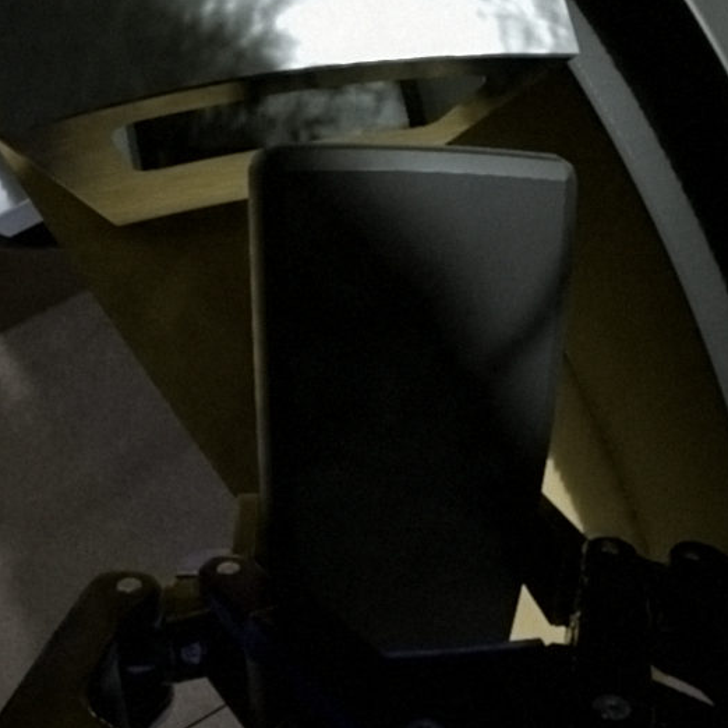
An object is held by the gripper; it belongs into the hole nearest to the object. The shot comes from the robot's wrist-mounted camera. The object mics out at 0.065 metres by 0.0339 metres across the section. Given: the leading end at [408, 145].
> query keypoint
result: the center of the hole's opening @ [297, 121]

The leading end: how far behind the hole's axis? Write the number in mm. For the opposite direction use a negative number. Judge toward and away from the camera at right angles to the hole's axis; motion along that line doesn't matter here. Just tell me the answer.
6
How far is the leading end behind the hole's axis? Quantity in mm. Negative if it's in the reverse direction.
6
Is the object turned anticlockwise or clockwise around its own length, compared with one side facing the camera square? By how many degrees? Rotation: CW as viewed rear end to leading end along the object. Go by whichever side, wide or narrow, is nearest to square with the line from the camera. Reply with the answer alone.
clockwise, 16°
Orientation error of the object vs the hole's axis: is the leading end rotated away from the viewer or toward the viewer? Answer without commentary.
toward
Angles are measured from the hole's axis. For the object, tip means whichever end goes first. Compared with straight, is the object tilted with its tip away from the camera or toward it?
It's tilted with its tip toward the camera.
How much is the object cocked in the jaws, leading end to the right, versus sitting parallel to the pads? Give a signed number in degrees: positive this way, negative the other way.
-1
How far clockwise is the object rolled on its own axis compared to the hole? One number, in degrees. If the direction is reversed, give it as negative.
-1
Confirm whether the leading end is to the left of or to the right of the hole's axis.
right
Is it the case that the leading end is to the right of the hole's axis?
yes
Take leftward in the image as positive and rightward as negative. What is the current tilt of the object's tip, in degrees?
-11°
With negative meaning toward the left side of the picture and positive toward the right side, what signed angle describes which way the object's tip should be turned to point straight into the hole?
-11°
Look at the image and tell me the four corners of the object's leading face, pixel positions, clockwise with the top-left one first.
[252, 147], [261, 142], [578, 156], [512, 154]
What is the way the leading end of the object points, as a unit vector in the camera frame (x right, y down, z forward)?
[-0.02, -0.91, -0.41]
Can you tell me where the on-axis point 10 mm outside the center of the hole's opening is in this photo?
[306, 167]
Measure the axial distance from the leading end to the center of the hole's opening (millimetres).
8 mm
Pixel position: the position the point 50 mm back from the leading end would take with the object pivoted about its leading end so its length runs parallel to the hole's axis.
[451, 381]
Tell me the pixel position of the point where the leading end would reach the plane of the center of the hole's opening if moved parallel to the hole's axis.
[400, 109]
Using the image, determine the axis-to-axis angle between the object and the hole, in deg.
15°
